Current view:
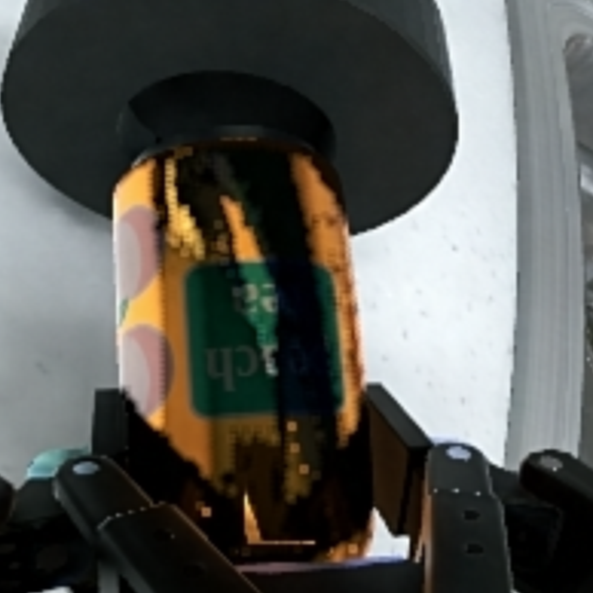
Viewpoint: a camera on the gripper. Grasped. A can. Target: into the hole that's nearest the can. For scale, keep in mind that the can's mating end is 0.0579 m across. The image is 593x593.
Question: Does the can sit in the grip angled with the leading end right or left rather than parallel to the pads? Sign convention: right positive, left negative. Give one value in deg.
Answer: -1
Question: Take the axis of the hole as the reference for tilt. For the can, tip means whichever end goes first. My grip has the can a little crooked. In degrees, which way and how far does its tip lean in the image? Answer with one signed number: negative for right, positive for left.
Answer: 9°
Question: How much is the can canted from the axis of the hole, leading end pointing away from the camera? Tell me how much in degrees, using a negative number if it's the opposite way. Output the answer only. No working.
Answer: -8
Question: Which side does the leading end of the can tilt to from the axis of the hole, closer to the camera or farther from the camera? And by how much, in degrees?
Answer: 8° closer
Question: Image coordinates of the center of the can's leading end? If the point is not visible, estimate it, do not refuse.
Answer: [225, 169]
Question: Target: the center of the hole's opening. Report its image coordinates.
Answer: [226, 143]
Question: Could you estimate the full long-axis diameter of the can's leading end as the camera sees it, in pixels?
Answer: 192
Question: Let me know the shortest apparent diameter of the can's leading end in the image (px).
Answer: 83
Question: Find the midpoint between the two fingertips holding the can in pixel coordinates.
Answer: [237, 415]
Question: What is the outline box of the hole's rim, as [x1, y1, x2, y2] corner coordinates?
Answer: [117, 71, 336, 200]
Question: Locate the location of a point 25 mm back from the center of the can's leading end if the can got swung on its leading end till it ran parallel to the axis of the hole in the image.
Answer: [217, 255]
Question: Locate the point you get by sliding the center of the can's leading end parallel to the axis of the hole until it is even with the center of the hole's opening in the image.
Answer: [228, 137]
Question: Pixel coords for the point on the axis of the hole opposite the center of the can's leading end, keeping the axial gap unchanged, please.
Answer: [223, 175]
